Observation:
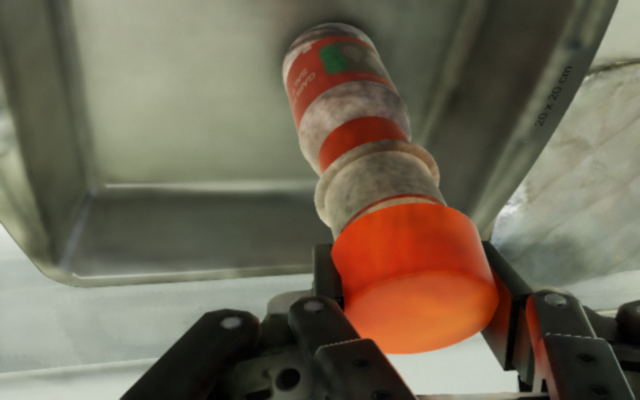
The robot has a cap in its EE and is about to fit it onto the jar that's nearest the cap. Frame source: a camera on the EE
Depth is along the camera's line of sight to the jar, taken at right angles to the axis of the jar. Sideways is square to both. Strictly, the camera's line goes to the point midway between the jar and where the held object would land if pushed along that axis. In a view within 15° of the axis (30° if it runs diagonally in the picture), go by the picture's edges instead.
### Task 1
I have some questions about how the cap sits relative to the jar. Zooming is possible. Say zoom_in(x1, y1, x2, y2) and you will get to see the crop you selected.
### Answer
zoom_in(220, 100, 520, 400)
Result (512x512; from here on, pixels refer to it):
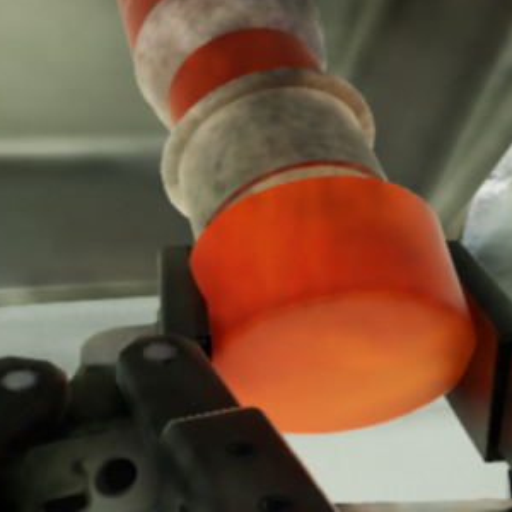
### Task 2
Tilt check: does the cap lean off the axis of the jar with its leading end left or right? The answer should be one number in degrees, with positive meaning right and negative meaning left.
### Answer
9
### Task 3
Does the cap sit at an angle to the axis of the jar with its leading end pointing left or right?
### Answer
Right
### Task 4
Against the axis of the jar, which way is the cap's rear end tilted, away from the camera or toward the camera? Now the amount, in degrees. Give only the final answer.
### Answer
2° away
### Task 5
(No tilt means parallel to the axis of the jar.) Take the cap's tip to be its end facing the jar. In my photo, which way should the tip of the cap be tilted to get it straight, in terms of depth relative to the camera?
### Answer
Away from the camera
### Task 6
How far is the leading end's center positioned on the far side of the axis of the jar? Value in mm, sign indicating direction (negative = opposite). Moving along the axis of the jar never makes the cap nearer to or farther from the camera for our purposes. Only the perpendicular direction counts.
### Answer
-8.9
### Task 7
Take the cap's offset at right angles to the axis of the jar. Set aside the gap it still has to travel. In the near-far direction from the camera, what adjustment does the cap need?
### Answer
Move it farther from the camera.
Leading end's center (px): (314, 257)
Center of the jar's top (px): (299, 235)
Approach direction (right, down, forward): [-0.19, -0.67, 0.72]
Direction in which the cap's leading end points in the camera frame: [-0.06, -0.74, 0.67]
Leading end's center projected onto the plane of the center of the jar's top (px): (292, 205)
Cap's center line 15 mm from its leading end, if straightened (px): (342, 326)
